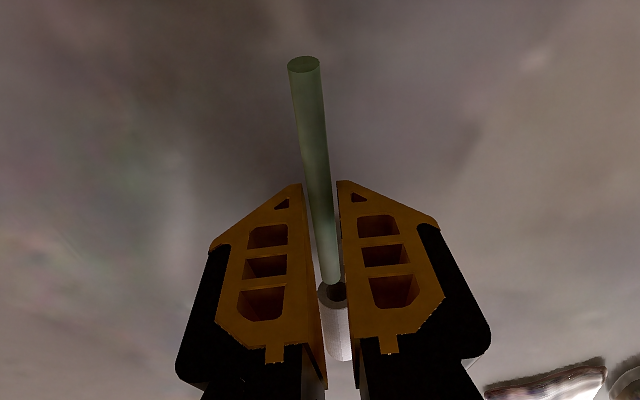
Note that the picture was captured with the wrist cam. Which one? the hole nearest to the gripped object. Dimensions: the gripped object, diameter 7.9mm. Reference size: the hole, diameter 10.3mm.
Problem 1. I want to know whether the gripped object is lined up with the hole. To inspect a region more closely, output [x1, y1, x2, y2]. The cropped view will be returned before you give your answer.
[280, 230, 390, 340]
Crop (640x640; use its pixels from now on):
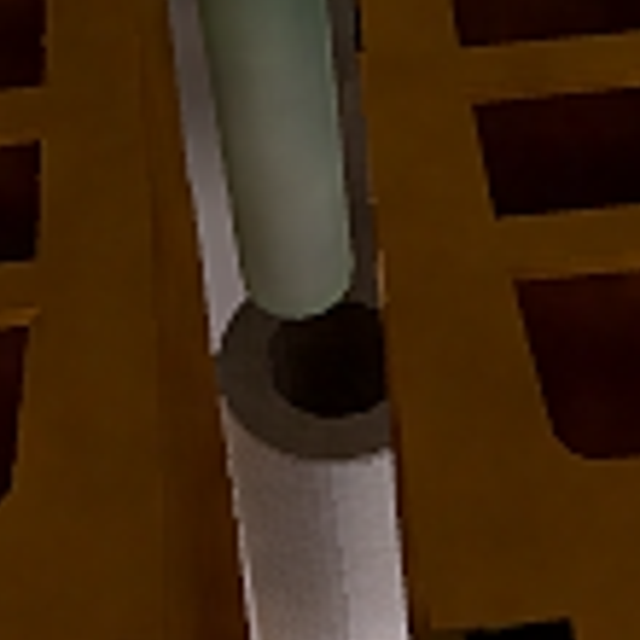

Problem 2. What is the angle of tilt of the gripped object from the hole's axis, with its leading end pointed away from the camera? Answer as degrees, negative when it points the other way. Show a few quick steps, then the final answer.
Leading end at [296, 269]
20 mm back along its center line: [275, 106]
If it were straight, that would be at [273, 81]
The difference has a component of 23.4 px closer to the camera
At about 11.43 px/mm, that's 23.4 / 11.43 = 2.0 mm
Its back end leans asin(2.0 / 20) = 6° that way, so its leading end points farther from the camera
Final answer: 6

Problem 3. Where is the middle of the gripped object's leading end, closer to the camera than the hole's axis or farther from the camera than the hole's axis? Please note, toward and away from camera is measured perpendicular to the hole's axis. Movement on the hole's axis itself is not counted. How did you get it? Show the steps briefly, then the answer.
Leading end at [296, 269], hole at [335, 357]
Gap along the axis ≈ 8.7 mm
Pushed straight in, it lands at [305, 341]
Its miss has a component of 19.2 px farther from the camera
Scale that way ≈ 11.29 px/mm
Offset = 19.2 / 11.29 = 1.7 mm
Final answer: farther

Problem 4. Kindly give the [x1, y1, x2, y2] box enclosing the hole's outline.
[264, 299, 407, 418]

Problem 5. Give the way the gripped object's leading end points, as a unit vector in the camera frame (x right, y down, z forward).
[0.09, 0.67, 0.74]

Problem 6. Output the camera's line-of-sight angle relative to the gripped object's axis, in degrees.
32°

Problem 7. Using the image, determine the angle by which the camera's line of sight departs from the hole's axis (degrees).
36°

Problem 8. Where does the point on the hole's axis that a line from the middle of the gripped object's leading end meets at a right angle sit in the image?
[327, 285]
